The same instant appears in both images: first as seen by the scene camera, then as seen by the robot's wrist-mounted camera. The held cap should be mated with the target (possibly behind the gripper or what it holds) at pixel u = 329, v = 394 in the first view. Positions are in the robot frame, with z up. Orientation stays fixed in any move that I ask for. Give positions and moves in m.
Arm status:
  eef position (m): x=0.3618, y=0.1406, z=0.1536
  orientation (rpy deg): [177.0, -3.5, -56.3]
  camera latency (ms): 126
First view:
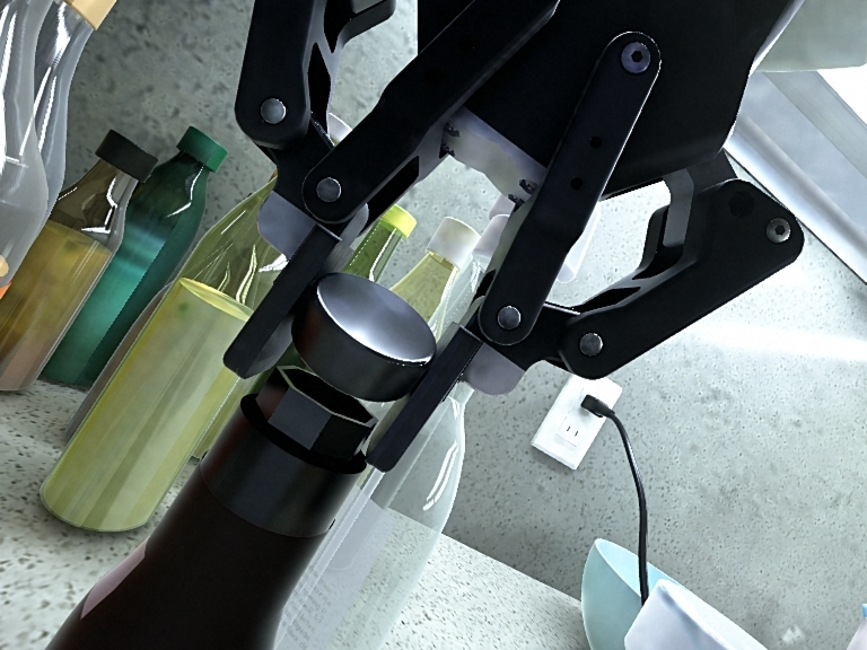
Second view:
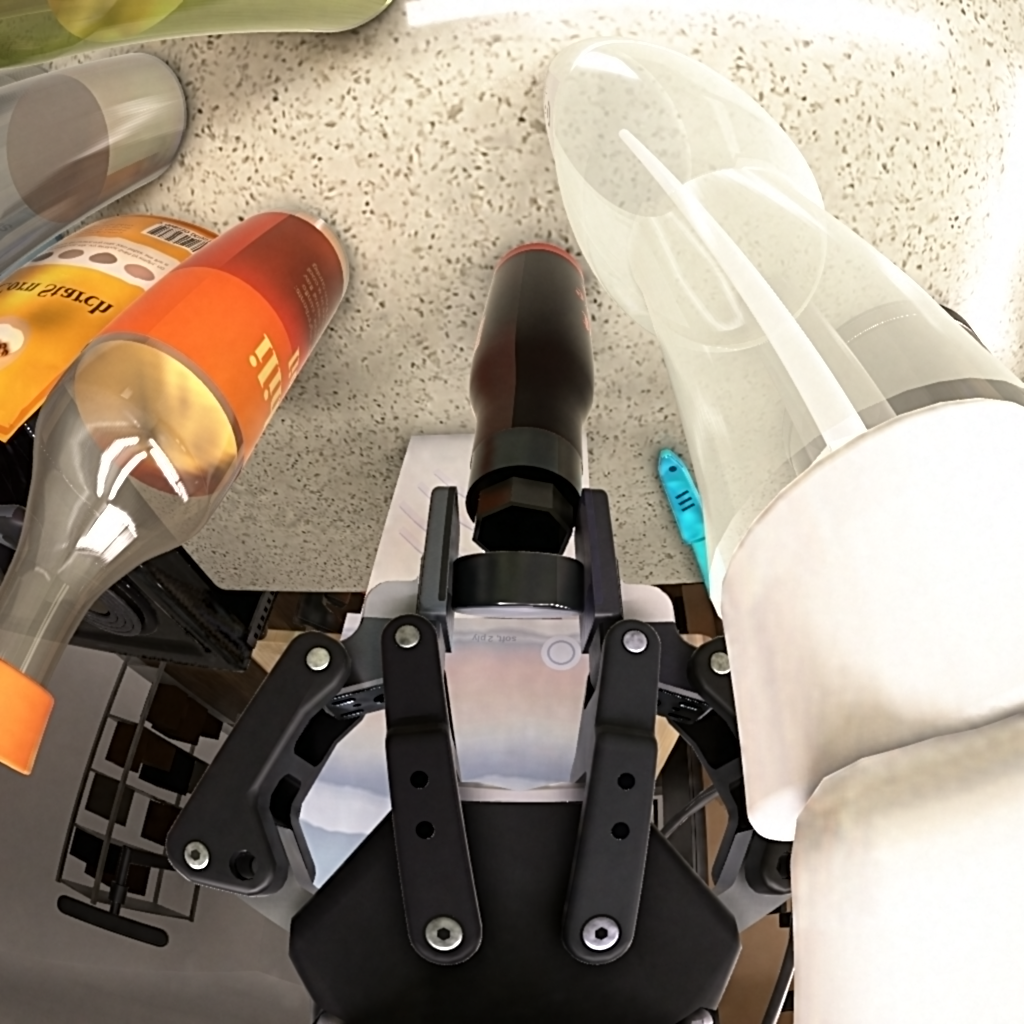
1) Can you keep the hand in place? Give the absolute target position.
x=0.3618, y=0.1406, z=0.1536

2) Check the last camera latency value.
126 ms
